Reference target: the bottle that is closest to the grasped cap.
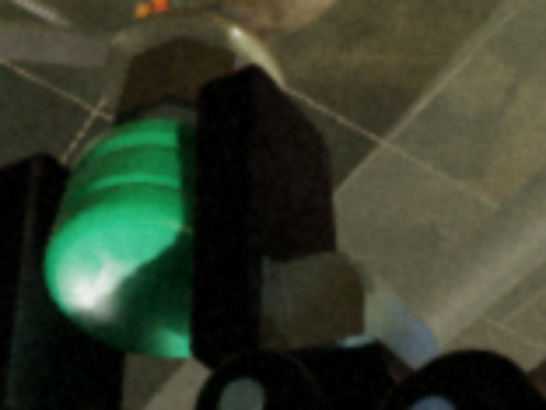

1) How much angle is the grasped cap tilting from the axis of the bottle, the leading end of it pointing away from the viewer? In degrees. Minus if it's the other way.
-0.1
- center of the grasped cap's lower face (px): [170, 196]
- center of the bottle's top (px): [177, 157]
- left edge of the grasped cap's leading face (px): [71, 173]
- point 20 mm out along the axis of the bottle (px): [153, 262]
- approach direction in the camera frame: [0.18, -0.69, 0.71]
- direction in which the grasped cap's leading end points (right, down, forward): [0.18, -0.69, 0.70]
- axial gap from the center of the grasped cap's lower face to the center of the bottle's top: 9.7 mm
